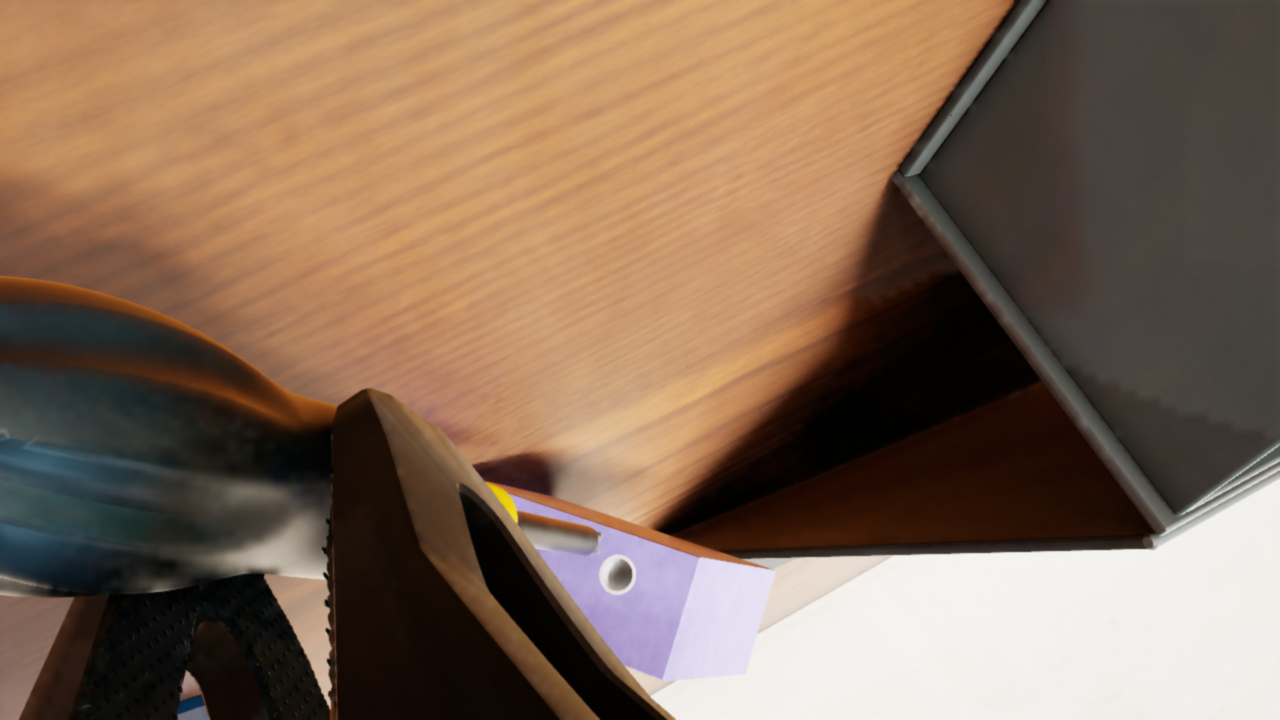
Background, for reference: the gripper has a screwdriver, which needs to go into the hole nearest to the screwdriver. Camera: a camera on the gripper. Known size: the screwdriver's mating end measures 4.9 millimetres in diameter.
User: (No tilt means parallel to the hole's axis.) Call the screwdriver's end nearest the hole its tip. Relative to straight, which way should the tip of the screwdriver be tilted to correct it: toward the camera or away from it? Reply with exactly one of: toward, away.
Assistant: toward
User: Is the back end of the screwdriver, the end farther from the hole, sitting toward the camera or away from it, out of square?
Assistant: Toward the camera
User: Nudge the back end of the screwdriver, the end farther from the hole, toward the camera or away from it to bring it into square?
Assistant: Away from it
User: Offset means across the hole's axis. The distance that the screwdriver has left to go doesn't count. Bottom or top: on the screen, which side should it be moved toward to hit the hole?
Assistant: bottom
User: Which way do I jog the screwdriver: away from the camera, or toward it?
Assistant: away
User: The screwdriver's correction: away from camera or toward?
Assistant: Away from the camera.
